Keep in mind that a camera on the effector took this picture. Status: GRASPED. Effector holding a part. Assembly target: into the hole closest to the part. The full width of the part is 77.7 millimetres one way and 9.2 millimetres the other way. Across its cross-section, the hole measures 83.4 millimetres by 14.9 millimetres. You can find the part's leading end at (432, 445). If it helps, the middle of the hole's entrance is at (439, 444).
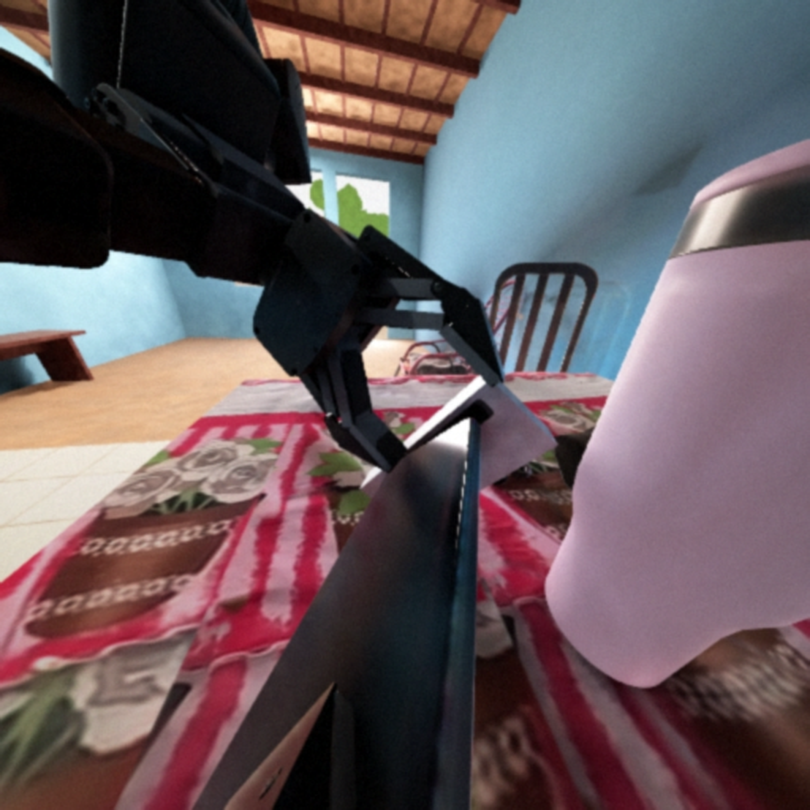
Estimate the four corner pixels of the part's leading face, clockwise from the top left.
(394, 462), (468, 416), (476, 426), (401, 469)
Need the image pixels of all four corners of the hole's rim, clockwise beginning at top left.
(396, 466), (475, 401), (492, 416), (409, 478)
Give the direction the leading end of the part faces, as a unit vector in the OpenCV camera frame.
[0.29, -0.36, 0.88]
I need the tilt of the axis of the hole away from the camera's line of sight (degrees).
34°
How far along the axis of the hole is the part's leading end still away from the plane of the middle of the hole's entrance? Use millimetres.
5.2 mm
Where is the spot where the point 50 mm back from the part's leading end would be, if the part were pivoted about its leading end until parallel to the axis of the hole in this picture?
(417, 498)
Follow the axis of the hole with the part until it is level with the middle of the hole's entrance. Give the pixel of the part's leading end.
(433, 441)
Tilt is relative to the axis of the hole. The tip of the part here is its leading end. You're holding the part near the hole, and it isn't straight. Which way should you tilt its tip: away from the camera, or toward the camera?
toward
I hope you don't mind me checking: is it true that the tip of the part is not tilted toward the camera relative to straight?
Yes
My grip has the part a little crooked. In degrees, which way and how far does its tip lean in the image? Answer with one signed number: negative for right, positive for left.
-3°
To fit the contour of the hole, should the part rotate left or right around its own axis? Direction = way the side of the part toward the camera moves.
Left
